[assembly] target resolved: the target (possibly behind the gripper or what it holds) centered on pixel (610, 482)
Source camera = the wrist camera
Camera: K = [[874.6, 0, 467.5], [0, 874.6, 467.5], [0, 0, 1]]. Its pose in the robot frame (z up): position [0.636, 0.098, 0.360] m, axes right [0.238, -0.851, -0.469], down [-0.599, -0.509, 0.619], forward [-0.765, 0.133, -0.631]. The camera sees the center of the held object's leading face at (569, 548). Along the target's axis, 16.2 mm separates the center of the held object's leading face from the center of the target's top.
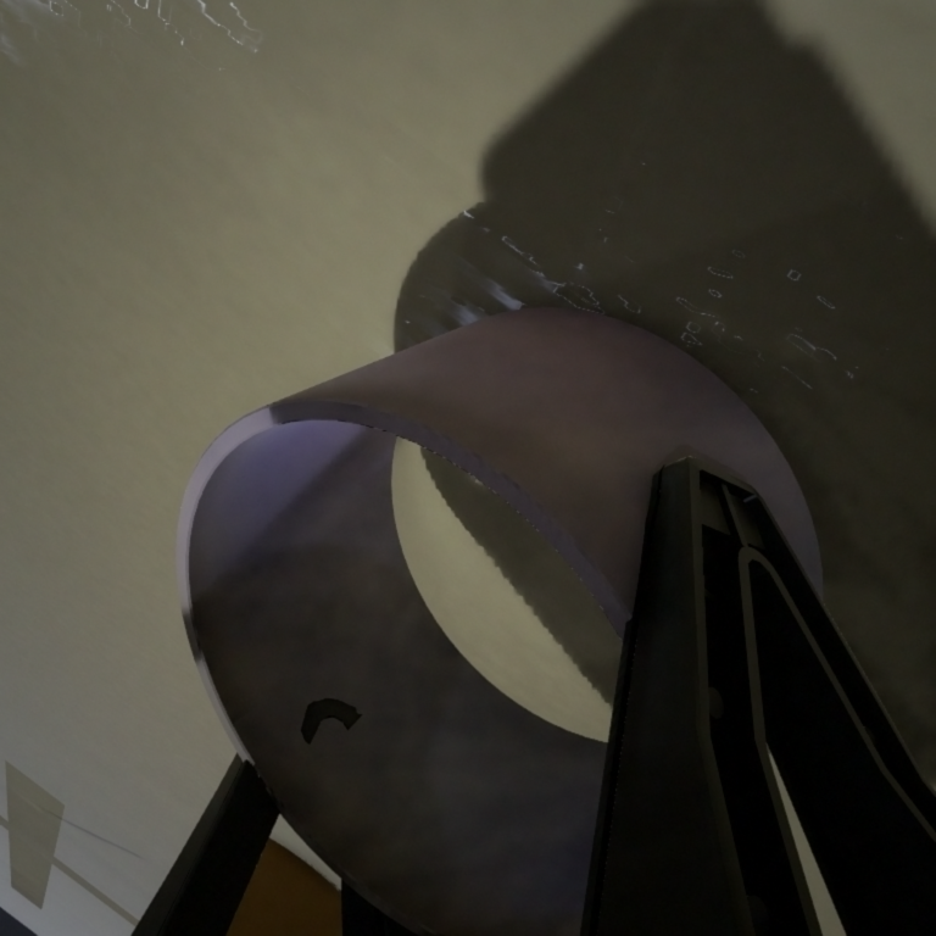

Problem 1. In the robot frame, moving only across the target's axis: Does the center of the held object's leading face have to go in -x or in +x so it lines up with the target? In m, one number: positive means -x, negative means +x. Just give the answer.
-0.0018

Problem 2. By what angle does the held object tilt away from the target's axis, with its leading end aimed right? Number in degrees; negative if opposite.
12

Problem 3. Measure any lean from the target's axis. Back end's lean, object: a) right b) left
b

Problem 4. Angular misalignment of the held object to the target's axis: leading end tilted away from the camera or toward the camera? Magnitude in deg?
away, 13°

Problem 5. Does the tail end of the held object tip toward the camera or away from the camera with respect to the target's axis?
toward

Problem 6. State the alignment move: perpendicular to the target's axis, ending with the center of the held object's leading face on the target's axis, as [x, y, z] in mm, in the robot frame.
[1.8, -0.4, 0.0]

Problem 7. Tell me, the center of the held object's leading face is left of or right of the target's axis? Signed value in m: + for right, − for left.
-0.0004

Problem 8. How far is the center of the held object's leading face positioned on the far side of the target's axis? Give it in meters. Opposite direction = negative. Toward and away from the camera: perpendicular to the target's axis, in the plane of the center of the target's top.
0.0018

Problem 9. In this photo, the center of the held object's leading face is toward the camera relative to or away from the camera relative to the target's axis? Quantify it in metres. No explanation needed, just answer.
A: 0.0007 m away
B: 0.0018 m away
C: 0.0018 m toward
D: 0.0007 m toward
B

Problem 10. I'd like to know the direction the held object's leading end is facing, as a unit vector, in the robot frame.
[-0.22, -0.21, -0.95]
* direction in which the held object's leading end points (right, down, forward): [0.57, -0.35, 0.74]
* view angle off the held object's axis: 40°
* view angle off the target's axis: 47°
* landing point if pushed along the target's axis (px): (604, 487)
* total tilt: 18°
